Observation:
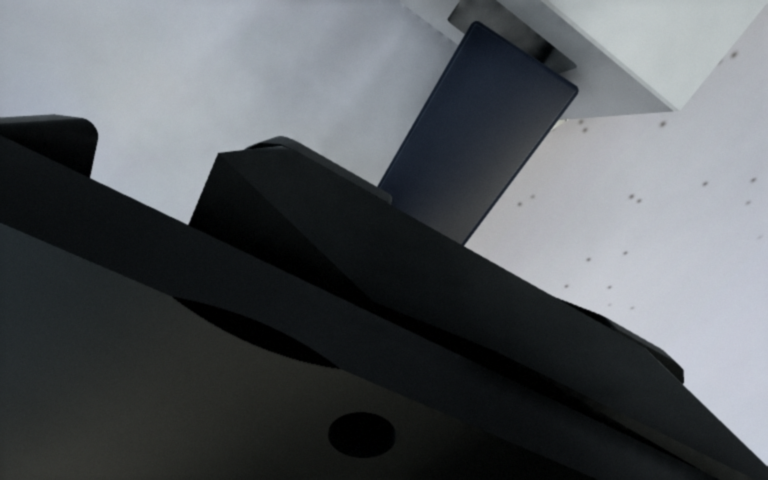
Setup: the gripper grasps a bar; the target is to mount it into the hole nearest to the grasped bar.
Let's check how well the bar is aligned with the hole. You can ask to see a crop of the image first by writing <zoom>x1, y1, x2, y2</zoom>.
<zoom>330, 0, 680, 350</zoom>
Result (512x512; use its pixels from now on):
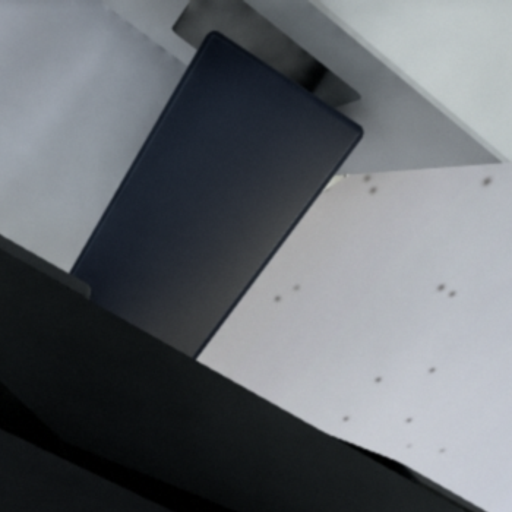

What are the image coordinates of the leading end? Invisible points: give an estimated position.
(273, 90)

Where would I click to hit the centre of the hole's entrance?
(257, 60)

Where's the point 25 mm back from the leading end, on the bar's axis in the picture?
(201, 201)

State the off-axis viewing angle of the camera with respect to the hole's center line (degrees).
68

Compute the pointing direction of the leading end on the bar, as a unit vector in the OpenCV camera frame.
[0.50, -0.79, -0.36]

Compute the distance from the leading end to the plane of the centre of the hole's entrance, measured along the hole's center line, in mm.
2.4

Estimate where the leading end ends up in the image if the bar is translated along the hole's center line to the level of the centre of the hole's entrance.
(280, 79)

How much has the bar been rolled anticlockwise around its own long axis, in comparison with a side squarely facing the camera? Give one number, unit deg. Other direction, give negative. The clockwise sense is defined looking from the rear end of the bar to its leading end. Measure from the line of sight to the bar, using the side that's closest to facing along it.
-7

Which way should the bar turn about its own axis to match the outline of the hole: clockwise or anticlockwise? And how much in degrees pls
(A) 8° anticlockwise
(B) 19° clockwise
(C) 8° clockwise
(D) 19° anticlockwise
C

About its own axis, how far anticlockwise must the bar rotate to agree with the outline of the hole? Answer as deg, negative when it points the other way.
-8

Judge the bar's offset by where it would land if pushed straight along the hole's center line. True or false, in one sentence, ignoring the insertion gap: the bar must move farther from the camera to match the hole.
False, it must not move farther from the camera.

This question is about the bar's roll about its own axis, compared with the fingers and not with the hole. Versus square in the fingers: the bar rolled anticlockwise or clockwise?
anticlockwise

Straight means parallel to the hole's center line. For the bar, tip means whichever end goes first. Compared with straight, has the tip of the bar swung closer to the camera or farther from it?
closer

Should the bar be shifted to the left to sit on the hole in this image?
Yes
